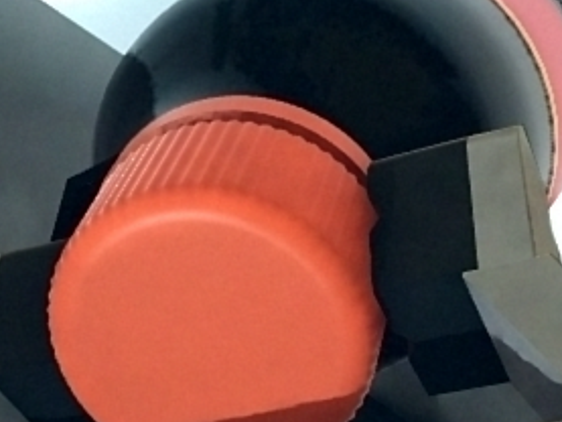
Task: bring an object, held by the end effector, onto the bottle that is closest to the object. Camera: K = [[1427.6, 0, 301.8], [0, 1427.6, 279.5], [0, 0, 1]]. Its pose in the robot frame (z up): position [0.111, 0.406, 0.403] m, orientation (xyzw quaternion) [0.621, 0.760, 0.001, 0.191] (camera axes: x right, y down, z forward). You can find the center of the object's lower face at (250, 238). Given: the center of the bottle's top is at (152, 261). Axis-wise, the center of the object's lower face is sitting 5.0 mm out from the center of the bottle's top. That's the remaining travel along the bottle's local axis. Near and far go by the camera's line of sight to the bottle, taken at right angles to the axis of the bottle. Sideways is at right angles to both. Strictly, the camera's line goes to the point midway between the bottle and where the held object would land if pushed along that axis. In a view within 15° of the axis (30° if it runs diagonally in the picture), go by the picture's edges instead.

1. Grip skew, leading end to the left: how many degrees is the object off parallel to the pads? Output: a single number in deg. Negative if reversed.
0
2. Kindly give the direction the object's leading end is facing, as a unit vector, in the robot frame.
[-0.20, -0.17, -0.96]
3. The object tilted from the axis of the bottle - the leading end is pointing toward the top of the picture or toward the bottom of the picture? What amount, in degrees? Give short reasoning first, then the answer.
Leading end at (250, 238)
20 mm back along its center line: (209, 338)
If it were straight, that would be at (175, 287)
The difference has a component of 60.7 px toward the bottom of the picture
At about 11.51 px/mm, that's 60.7 / 11.51 = 5.3 mm
Its tail end leans asin(5.3 / 20) = 15° that way, so its leading end points toward the top of the picture
So: 15° up
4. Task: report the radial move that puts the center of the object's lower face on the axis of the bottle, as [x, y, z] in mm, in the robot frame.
[6.4, -11.8, 0.0]
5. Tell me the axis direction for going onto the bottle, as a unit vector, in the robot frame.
[0.00, 0.00, -1.00]
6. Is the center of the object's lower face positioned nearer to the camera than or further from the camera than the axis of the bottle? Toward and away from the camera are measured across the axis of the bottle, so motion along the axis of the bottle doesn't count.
Nearer
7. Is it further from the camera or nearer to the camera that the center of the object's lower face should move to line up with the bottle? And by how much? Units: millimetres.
13.0 mm further
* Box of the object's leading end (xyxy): [101, 95, 402, 369]
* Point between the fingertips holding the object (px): (255, 224)
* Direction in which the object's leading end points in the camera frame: [0.15, -0.46, 0.88]
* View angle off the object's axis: 28°
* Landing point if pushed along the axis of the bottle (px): (266, 228)
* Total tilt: 15°
